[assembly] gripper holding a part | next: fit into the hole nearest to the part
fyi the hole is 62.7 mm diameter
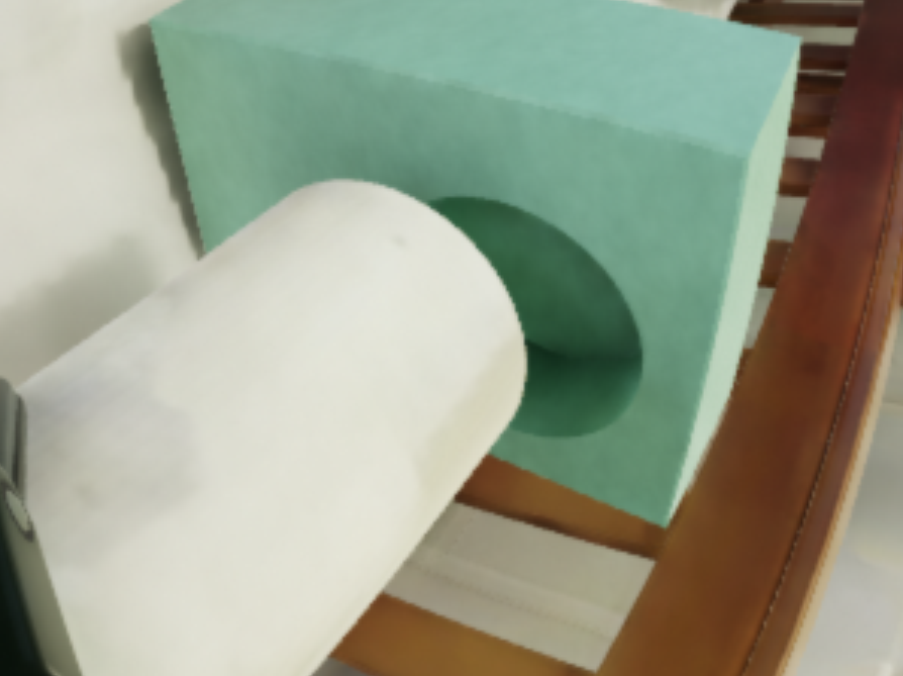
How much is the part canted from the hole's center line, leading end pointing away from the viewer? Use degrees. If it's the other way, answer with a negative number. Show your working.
Leading end at (382, 325)
50 mm back along its center line: (215, 483)
If it were straight, that would be at (212, 503)
The difference has a component of 14.1 px toward the viewer
At about 2.17 px/mm, that's 14.1 / 2.17 = 6.5 mm
Its rear end leans asin(6.5 / 50) = 7° that way, so its leading end points away from the viewer
Answer: 7

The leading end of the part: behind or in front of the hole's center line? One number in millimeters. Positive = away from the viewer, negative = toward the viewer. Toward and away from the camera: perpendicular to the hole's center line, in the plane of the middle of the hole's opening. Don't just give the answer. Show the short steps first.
Leading end at (382, 325), hole at (503, 326)
Gap along the axis ≈ 21.1 mm
Pushed straight in, it lands at (437, 264)
Its miss has a component of 4.8 px toward the viewer
Scale that way ≈ 3.14 px/mm
Offset = 4.8 / 3.14 = 1.5 mm
Answer: -1.5

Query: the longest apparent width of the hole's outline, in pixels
296 px

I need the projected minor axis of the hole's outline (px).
197 px

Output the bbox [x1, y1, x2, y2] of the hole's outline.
[380, 196, 642, 437]
